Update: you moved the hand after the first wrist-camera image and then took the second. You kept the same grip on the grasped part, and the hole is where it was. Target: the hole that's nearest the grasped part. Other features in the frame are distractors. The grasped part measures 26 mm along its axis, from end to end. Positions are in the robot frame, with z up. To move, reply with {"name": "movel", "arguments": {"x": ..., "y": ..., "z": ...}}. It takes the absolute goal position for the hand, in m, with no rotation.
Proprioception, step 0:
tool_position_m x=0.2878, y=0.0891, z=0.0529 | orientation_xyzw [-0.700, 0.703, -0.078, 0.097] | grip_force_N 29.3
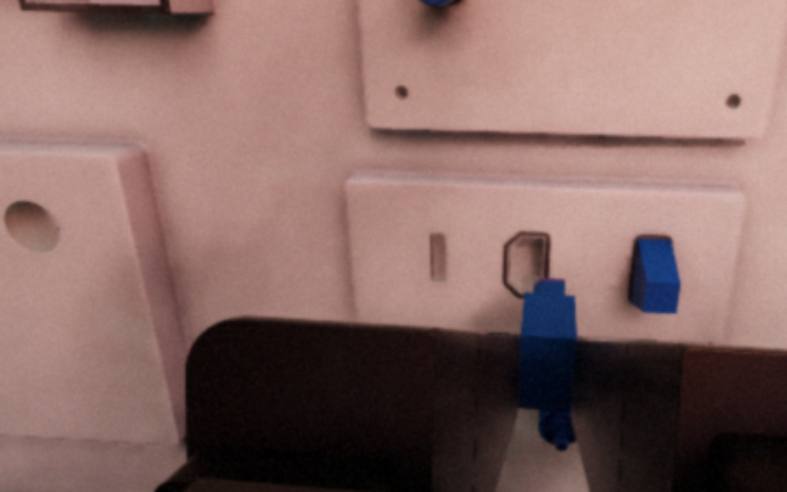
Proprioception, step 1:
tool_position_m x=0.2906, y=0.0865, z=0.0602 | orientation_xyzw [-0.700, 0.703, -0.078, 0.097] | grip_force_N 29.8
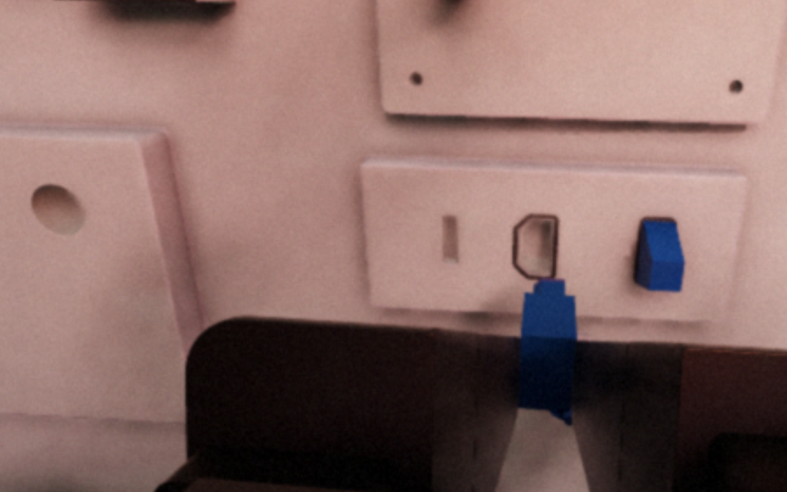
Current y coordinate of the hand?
0.0865 m
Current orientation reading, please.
[-0.700, 0.703, -0.078, 0.097]
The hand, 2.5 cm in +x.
{"name": "movel", "arguments": {"x": 0.3156, "y": 0.0865, "z": 0.0602}}
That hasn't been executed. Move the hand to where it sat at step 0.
{"name": "movel", "arguments": {"x": 0.2878, "y": 0.0891, "z": 0.0529}}
